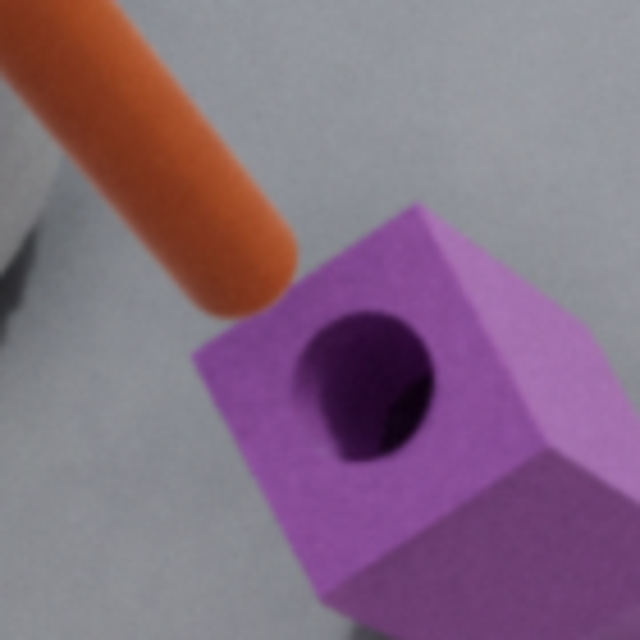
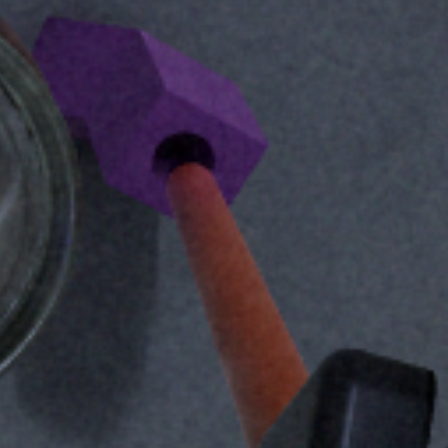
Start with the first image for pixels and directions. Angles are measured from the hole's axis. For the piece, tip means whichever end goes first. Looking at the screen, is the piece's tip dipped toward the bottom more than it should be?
Yes
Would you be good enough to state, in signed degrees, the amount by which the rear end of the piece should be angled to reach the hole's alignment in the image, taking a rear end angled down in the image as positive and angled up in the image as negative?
+13.3°
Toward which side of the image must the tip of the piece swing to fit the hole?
Right
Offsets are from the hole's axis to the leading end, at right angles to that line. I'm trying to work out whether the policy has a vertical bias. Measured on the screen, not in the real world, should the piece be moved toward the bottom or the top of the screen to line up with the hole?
Bottom
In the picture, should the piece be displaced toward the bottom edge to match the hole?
Yes
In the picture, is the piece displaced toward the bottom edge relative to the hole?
No
